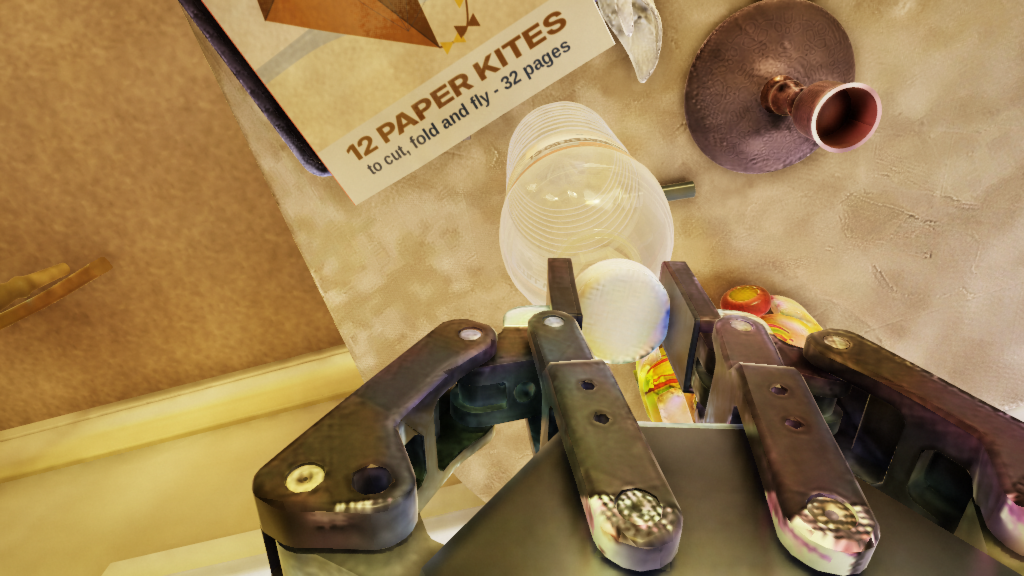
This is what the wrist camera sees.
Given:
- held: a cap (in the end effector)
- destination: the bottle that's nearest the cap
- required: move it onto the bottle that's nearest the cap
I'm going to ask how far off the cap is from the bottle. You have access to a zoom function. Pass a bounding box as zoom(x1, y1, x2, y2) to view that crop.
zoom(540, 200, 690, 350)
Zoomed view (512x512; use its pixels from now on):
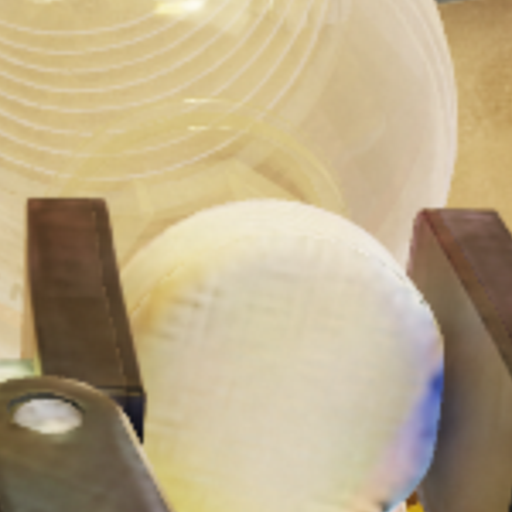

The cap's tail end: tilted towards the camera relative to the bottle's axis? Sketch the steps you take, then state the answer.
If it were straight, the cap would be seen about 29° from end-on
It's seen about 21° from end-on
Its tail end leans 29 - 21 = 8° towards the camera, so its leading end points away from the camera
So: Yes

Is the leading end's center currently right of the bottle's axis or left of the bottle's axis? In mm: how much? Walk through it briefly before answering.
Leading end at x=256, y=363, bottle at x=210, y=310
Gap along the axis ≈ 8.3 mm
Pushed straight on, it lands at x=242, y=320
Its miss has a component of 26.8 px right
Scale that way ≈ 11.27 px/mm
Offset = 26.8 / 11.27 = 2.4 mm
So: Right, 2.4 mm

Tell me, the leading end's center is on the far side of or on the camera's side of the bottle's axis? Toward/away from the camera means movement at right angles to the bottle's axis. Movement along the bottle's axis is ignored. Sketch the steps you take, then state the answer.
Leading end at x=256, y=363, bottle at x=210, y=310
Gap along the axis ≈ 8.3 mm
Pushed straight on, it lands at x=242, y=320
Its miss has a component of 18.4 px away from the camera
Scale that way ≈ 9.89 px/mm
Offset = 18.4 / 9.89 = 1.9 mm
So: Far side

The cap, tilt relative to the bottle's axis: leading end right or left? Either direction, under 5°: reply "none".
none

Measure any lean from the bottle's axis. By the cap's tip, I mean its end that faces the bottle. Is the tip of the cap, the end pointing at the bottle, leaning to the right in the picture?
No
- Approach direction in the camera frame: [0.01, -0.43, 0.90]
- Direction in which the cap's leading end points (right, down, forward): [0.01, -0.29, 0.96]
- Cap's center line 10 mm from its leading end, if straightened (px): x=275, y=419
